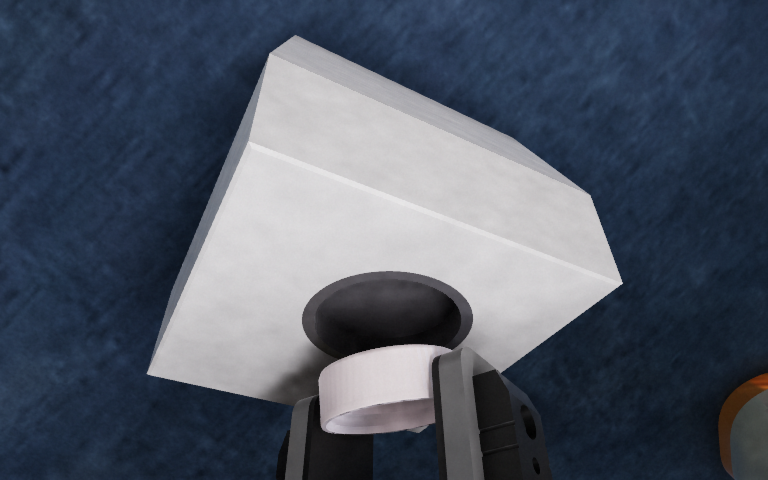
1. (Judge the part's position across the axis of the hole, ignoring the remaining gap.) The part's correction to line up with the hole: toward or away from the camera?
Toward

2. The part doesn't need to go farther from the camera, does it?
No, it doesn't.

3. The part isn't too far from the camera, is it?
Yes, it is.

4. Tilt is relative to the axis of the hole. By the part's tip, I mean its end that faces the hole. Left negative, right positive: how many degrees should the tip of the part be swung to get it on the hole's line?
7°

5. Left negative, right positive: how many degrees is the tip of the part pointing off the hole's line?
-7°

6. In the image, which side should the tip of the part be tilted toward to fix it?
Right

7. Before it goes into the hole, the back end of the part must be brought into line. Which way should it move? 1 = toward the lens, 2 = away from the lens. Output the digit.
1

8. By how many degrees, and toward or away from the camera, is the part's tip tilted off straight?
13 degrees, toward the camera.

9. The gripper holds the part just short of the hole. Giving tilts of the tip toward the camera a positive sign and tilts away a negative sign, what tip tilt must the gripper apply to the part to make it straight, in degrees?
-13°
